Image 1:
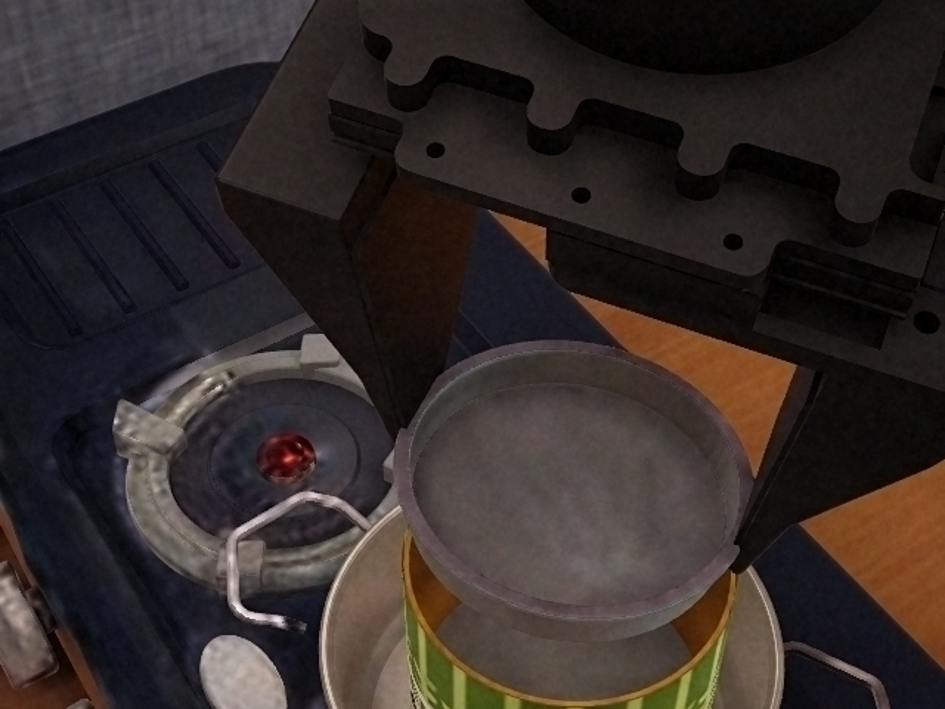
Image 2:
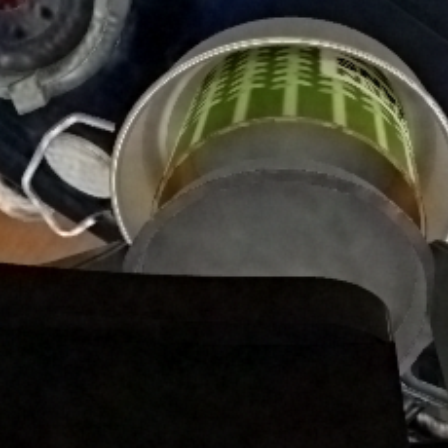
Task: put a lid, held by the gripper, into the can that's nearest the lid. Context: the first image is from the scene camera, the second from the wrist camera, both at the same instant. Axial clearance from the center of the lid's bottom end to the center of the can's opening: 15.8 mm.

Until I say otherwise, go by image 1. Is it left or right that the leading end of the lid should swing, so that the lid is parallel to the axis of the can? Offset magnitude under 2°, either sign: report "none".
right
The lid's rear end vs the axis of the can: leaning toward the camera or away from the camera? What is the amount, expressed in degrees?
away, 2°
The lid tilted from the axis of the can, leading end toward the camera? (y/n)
yes
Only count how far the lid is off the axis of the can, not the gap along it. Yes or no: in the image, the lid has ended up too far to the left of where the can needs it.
Yes
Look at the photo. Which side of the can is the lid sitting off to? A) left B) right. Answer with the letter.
A
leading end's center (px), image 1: [567, 506]
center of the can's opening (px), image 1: [569, 558]
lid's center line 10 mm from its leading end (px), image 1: [574, 470]
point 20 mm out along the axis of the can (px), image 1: [575, 493]
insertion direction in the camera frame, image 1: [-0.01, 0.68, 0.73]
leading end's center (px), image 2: [279, 280]
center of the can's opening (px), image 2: [287, 238]
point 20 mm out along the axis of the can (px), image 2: [284, 291]
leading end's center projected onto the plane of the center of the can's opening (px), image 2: [282, 238]
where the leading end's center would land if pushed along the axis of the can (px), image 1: [563, 557]
